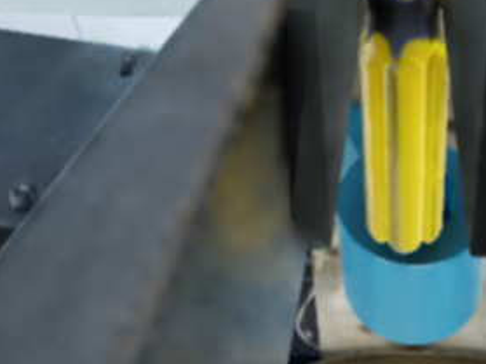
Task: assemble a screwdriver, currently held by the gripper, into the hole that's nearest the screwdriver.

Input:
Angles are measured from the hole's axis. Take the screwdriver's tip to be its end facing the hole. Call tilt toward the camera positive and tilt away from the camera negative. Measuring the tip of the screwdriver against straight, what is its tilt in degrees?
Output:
+3°
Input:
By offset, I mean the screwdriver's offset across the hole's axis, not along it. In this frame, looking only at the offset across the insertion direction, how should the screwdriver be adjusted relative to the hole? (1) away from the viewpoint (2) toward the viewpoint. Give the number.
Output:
1
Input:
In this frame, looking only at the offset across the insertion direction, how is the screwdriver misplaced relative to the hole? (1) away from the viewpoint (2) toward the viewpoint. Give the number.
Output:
2
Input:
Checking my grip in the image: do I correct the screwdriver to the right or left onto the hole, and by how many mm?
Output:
Right, 2.1 mm
